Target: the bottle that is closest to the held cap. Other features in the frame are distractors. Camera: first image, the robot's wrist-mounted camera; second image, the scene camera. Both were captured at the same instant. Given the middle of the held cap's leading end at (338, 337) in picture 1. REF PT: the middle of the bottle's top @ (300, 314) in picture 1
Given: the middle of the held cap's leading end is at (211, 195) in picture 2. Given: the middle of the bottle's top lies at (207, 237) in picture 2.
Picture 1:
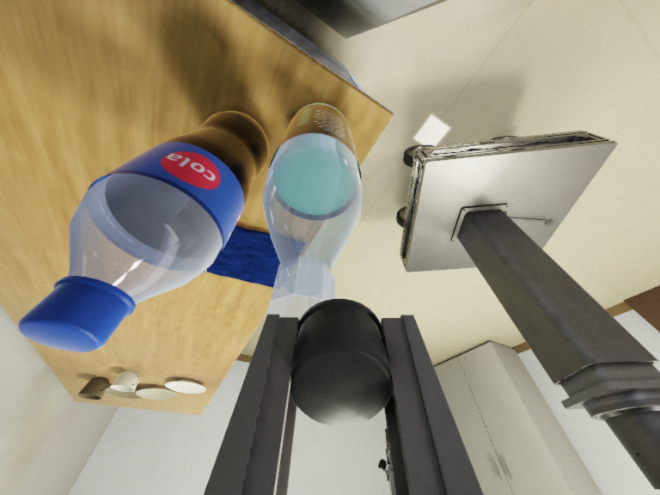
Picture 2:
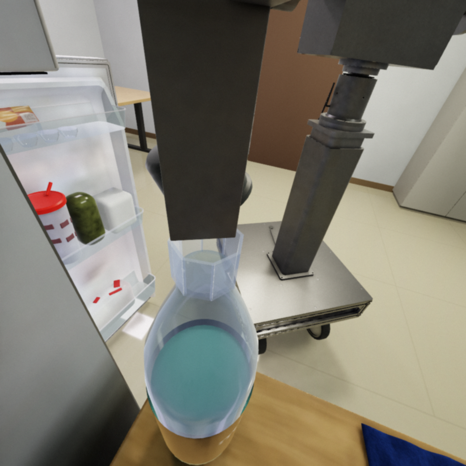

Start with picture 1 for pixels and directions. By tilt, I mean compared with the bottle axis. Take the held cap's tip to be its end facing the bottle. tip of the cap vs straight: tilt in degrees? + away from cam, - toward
+25°
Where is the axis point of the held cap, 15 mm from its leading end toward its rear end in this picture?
(340, 364)
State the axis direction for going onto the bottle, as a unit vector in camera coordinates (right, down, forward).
[0.00, -0.67, 0.74]
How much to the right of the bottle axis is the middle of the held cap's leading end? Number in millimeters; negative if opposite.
+17.6
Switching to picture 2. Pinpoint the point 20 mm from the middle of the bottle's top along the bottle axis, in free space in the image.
(209, 194)
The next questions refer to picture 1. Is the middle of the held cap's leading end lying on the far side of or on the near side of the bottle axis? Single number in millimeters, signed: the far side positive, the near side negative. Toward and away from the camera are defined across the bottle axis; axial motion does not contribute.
+1.7
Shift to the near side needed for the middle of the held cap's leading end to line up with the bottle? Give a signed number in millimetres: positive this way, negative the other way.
+1.7
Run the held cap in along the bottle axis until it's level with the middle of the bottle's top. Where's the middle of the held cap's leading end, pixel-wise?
(338, 317)
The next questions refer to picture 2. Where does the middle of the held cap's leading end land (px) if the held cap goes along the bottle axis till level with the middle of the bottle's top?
(210, 213)
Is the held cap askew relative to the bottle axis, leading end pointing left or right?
right
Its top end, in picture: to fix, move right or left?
right
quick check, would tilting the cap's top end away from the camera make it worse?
no
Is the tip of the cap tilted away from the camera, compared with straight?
Yes
